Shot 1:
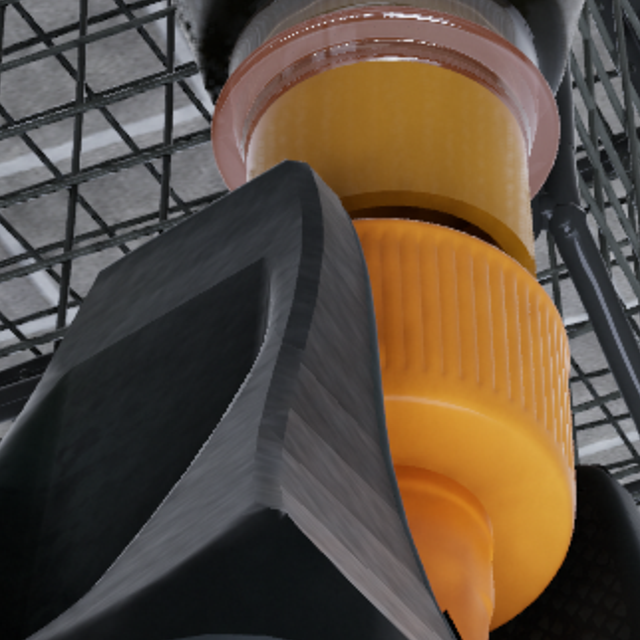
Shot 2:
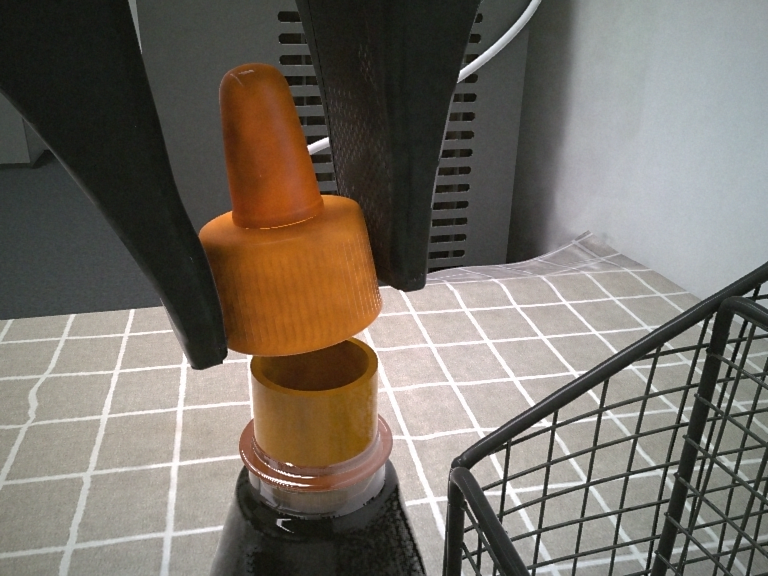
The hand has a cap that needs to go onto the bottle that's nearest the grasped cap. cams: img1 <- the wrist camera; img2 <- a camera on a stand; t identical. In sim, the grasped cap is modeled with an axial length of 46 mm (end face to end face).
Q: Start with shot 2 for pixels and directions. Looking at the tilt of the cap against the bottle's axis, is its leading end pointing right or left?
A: right
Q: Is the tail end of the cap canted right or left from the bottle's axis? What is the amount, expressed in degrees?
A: left, 9 degrees
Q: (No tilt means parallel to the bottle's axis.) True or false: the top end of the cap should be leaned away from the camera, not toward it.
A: False
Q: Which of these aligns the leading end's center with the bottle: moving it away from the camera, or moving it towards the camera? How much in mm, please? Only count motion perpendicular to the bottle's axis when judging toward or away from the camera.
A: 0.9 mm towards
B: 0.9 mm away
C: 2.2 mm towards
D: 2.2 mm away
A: B
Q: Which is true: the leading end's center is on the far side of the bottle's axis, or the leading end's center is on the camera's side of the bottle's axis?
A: camera's side
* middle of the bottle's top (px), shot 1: [393, 292]
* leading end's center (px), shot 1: [377, 367]
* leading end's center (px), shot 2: [300, 316]
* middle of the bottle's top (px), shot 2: [314, 361]
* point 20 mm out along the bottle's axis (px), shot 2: [313, 267]
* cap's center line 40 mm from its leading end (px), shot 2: [257, 101]
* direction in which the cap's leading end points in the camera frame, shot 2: [0.13, 0.92, 0.38]
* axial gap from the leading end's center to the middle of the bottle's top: 10.3 mm
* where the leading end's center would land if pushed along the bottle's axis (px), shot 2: [301, 364]
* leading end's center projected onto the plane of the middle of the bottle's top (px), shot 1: [374, 274]
